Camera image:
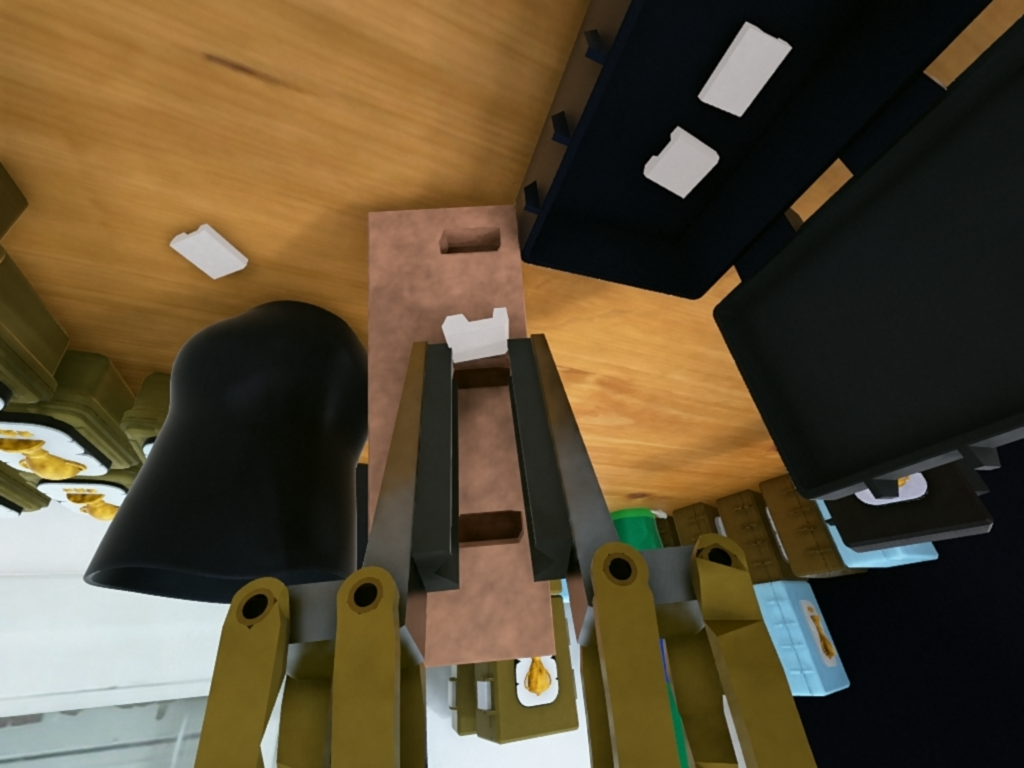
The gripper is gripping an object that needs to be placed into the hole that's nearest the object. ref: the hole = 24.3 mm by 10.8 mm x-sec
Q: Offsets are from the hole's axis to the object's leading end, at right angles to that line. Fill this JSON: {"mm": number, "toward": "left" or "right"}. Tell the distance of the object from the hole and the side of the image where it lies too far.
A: {"mm": 2.2, "toward": "right"}
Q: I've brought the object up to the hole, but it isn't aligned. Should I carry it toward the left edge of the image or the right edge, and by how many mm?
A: The left edge, 2.2 mm
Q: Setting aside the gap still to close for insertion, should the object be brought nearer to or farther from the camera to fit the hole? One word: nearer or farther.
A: nearer
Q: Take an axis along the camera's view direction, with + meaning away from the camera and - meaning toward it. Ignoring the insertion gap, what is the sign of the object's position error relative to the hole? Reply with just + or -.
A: +
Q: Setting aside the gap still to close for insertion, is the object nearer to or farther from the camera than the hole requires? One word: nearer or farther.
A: farther
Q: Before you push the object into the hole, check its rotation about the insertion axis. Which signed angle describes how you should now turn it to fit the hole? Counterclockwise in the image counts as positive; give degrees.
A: -7°
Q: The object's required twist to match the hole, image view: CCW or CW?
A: CW
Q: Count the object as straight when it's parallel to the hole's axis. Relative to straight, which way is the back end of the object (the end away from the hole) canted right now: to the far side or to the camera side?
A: Far side
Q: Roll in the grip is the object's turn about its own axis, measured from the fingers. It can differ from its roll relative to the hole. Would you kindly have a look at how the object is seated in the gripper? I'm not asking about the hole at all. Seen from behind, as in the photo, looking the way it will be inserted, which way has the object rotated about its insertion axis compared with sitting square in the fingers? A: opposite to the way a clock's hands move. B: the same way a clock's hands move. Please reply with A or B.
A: A
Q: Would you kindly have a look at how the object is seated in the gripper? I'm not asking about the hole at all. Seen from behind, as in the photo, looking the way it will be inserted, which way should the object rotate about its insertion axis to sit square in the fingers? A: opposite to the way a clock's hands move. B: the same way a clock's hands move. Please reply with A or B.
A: B
